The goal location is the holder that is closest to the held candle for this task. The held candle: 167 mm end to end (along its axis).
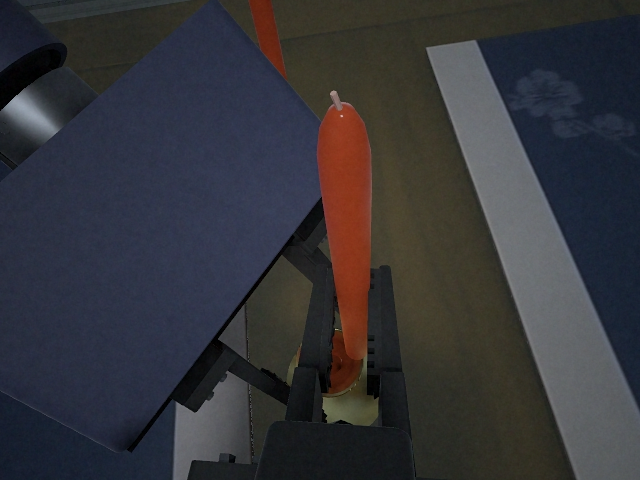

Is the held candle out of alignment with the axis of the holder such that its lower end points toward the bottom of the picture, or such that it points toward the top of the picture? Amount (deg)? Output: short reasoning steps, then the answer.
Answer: Lower end at [356, 348]
50 mm back along its center line: [354, 319]
If it were straight, that would be at [355, 320]
The difference has a component of 1.3 px toward the top of the picture
At about 2.43 px/mm, that's 1.3 / 2.43 = 0.5 mm
Its upper end leans asin(0.5 / 50) = 1° that way, so its lower end points toward the bottom of the picture
So: 1° down

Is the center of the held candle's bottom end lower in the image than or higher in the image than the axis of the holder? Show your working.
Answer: Lower end at [356, 348], holder at [329, 360]
Gap along the axis ≈ 2.3 mm
Pushed straight in, it lands at [356, 349]
Its miss has a component of 10.4 px toward the top of the picture
Scale that way ≈ 1.98 px/mm
Offset = 10.4 / 1.98 = 5.3 mm
So: Higher

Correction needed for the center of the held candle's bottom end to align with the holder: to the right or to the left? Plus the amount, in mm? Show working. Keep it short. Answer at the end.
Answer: Lower end at [356, 348], holder at [329, 360]
Gap along the axis ≈ 2.3 mm
Pushed straight in, it lands at [356, 349]
Its miss has a component of 27.9 px to the right
Scale that way ≈ 1.95 px/mm
Offset = 27.9 / 1.95 = 14.3 mm
So: 14.3 mm left

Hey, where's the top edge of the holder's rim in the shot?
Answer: [329, 331]

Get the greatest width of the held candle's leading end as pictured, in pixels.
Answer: 23

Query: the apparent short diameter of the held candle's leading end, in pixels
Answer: 22

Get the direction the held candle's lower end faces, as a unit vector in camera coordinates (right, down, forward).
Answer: [0.09, 0.47, 0.88]

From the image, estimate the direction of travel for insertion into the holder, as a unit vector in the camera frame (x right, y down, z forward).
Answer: [0.09, 0.46, 0.88]
